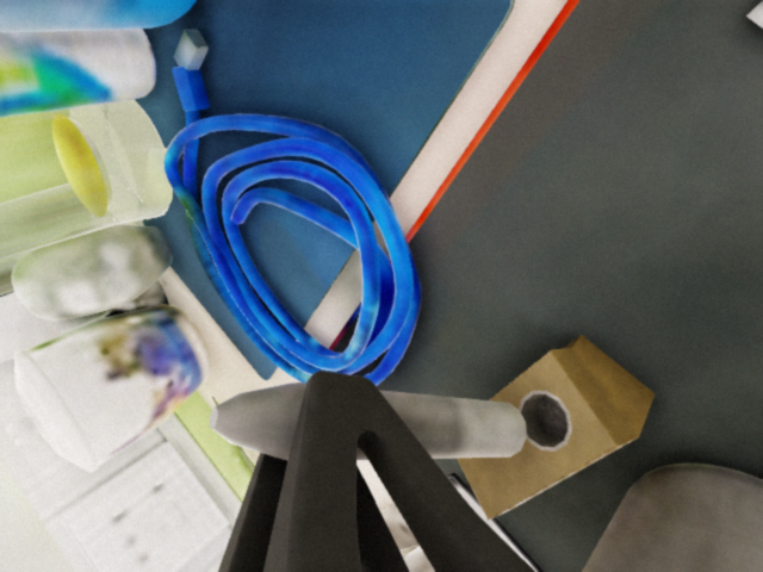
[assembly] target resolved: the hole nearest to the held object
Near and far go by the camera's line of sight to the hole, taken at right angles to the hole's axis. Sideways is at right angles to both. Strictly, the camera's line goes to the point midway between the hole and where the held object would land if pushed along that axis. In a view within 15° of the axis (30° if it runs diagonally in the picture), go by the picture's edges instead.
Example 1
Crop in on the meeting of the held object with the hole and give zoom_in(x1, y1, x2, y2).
zoom_in(390, 290, 660, 560)
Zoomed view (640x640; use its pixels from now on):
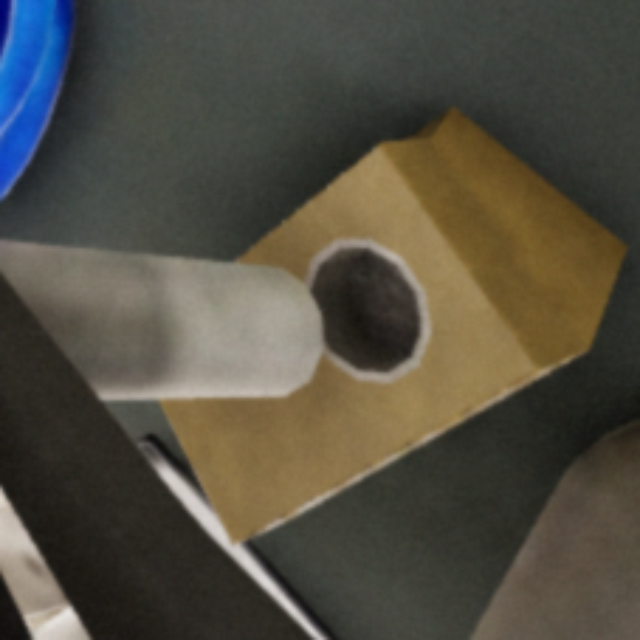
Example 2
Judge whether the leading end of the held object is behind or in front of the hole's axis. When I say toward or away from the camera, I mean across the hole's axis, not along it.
Behind
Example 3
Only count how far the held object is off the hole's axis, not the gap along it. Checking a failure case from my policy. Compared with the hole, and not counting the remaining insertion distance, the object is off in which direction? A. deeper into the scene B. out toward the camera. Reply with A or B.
A
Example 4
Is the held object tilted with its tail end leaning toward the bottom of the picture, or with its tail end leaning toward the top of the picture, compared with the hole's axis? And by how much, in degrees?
Up, 10 degrees
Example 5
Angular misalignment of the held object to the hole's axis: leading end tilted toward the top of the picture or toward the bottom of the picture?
Down
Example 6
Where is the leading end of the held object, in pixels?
(279, 330)
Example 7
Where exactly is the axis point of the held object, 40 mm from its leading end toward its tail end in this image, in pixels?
(44, 321)
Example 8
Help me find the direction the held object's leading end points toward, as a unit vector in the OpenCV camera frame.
[0.77, 0.21, 0.60]
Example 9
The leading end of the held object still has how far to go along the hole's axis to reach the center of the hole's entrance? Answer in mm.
15 mm
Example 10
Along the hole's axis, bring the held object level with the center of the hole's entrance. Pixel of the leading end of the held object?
(347, 311)
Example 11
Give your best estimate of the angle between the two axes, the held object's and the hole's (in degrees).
10 degrees
